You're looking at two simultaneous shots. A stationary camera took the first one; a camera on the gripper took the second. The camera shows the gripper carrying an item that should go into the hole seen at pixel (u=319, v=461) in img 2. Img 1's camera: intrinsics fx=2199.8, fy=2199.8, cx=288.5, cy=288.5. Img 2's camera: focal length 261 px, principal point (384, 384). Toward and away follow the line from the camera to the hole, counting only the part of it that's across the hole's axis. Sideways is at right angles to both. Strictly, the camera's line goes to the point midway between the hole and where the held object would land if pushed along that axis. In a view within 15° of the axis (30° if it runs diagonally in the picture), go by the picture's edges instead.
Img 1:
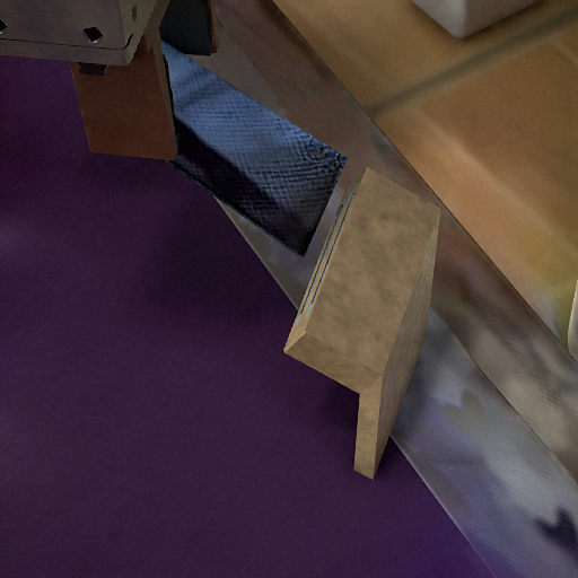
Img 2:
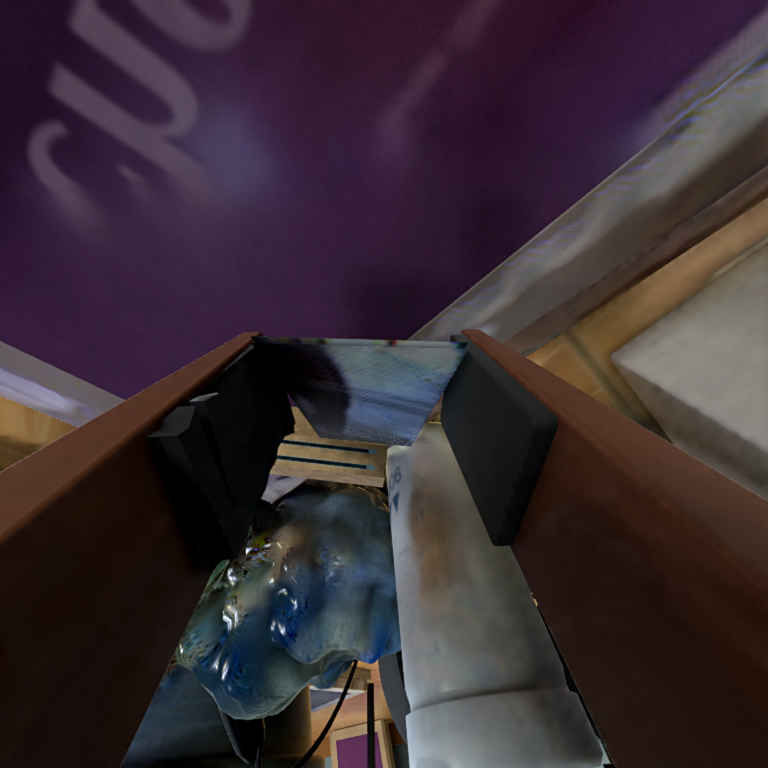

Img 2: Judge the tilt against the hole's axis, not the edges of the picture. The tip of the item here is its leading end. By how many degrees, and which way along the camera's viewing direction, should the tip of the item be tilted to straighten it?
5° toward the camera

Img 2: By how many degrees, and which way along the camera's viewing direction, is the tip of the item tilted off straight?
5° away from the camera

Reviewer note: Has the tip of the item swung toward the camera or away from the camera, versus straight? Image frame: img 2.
The tip has swung 5° away from the camera.

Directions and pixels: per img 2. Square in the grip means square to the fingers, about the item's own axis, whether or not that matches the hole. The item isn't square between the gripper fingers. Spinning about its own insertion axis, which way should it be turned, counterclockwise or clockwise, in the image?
counterclockwise

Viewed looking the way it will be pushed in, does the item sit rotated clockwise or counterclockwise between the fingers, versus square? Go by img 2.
clockwise

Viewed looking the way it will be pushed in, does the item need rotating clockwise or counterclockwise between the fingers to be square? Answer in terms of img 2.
counterclockwise

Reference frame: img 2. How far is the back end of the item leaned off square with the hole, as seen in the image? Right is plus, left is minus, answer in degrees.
-2°

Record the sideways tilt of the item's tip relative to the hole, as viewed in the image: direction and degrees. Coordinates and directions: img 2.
Right, 2°

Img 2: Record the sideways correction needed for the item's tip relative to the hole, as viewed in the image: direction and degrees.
Left, 2°

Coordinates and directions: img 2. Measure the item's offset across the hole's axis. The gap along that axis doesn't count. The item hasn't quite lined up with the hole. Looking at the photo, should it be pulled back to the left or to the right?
It should be pulled back to the left.

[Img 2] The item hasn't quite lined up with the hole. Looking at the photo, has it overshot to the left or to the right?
It has overshot to the right.

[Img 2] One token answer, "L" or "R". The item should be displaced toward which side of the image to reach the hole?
L

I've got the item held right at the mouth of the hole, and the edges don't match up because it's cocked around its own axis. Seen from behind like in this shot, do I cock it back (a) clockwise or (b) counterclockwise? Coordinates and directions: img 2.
a
